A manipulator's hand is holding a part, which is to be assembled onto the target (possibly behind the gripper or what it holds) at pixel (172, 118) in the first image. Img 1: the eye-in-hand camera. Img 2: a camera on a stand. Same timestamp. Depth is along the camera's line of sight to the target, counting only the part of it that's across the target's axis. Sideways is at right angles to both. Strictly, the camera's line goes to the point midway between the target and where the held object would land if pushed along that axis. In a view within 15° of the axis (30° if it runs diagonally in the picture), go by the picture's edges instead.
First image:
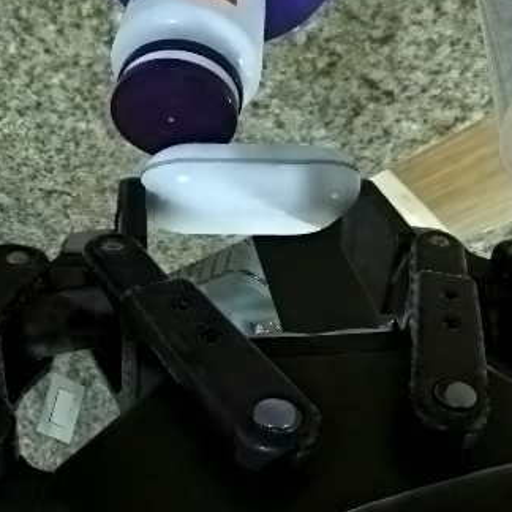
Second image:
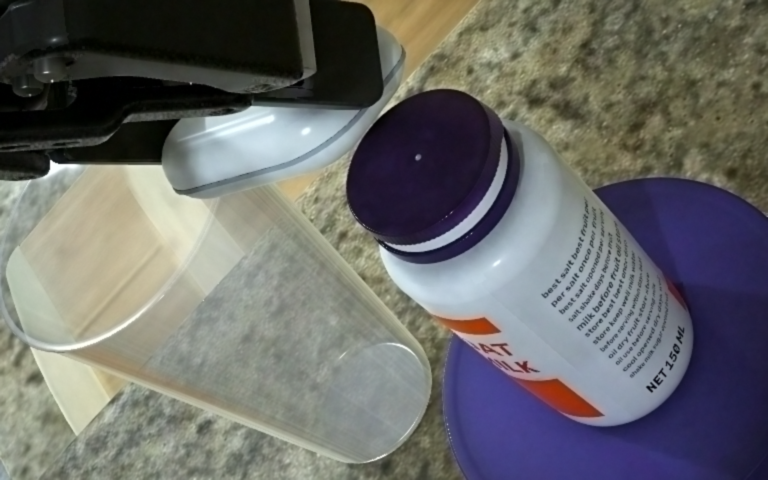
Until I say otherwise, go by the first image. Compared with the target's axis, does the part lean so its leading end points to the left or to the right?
Left
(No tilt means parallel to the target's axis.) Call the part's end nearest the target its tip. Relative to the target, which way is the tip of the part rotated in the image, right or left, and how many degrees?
Left, 9 degrees
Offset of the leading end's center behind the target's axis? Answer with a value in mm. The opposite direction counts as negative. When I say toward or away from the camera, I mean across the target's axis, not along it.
-1
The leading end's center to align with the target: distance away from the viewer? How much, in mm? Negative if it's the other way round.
+1
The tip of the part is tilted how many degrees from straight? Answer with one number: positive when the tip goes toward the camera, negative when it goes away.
+23°
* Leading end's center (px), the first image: x=247, y=161
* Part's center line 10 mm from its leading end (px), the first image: x=247, y=195
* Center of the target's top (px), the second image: x=415, y=160
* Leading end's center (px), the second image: x=303, y=143
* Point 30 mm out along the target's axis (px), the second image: x=341, y=89
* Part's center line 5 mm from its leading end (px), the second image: x=291, y=126
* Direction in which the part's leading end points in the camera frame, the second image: [0.53, 0.75, 0.40]
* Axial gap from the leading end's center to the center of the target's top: 12 mm
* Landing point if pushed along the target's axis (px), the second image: x=333, y=169
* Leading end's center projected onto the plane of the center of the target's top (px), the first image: x=250, y=129
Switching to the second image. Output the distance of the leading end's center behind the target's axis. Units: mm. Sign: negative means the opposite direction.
+18
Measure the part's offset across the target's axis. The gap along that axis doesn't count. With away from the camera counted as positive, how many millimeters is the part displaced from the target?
18 mm
